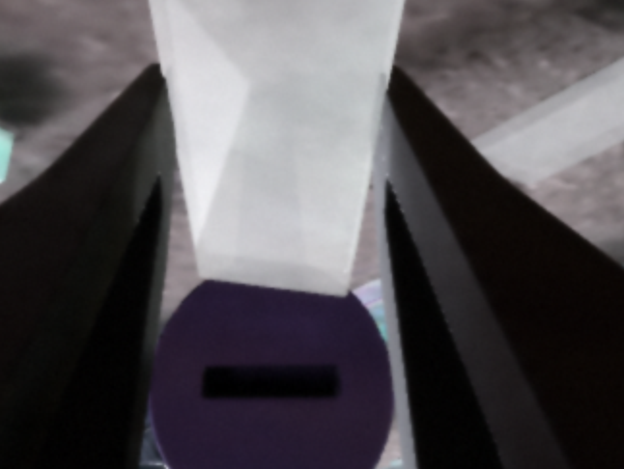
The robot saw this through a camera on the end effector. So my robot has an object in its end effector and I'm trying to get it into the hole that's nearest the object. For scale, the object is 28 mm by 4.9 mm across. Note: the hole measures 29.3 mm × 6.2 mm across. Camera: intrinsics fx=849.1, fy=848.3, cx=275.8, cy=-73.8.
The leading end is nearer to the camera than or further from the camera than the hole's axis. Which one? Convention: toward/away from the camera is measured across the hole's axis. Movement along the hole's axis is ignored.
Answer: Further
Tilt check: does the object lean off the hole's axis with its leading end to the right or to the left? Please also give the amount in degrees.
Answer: 0°
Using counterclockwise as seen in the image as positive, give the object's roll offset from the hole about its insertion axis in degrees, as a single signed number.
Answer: -8
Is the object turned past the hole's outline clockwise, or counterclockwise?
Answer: clockwise
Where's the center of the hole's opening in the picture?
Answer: (271, 381)
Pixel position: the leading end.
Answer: (274, 274)
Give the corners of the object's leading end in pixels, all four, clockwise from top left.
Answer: (203, 252), (348, 271), (347, 297), (198, 278)
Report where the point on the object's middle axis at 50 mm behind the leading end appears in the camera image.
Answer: (274, 152)
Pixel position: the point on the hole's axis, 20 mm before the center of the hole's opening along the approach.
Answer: (271, 353)
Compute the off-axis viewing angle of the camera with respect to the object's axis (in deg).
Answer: 19°
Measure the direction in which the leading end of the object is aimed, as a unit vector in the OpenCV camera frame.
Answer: [0.00, 0.66, 0.75]
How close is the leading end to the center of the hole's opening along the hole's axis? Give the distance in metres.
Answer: Can't tell exactly when looking along the axis: probably 0.0310 to 0.0520 m. A side view would help.
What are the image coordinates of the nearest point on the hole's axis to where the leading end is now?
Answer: (272, 329)
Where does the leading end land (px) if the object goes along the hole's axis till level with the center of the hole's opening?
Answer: (273, 332)
